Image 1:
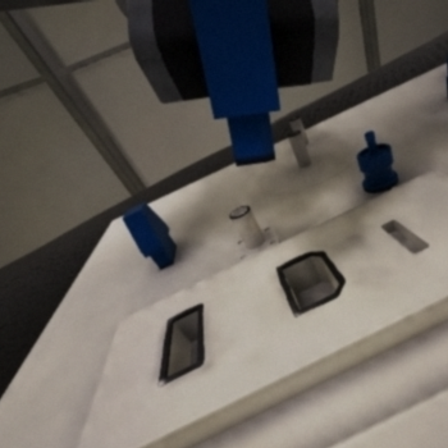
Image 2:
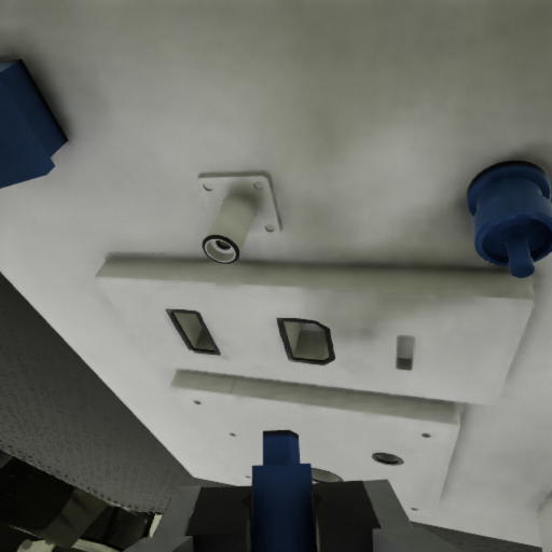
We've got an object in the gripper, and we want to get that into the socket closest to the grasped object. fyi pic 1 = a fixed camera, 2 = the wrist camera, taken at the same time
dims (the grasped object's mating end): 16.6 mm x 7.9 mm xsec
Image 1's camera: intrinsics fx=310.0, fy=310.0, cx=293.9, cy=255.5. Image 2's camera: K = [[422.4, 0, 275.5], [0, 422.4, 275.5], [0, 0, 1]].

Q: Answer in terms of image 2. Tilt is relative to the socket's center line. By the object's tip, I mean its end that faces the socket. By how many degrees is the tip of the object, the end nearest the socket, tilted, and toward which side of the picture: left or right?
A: 13.6° to the left
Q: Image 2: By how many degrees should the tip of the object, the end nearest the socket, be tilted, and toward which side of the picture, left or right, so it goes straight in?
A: 13.6° to the right
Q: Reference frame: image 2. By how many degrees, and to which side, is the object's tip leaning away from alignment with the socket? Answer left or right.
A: 13.6 degrees, left
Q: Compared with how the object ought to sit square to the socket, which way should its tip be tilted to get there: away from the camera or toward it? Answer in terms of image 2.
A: Toward it
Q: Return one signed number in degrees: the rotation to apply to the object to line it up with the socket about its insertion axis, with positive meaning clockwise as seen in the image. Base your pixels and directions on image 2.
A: -8.0
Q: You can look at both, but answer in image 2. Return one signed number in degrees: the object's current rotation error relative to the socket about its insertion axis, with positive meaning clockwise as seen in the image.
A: 8.0
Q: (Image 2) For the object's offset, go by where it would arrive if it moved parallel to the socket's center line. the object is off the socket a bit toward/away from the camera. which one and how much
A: toward, 4.4 mm
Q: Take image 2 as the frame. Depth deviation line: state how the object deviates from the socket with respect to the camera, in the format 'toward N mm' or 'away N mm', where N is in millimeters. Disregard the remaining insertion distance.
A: toward 4.4 mm
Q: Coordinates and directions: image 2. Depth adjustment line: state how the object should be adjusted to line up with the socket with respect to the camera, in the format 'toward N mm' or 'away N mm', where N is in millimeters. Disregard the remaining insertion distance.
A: away 4.4 mm
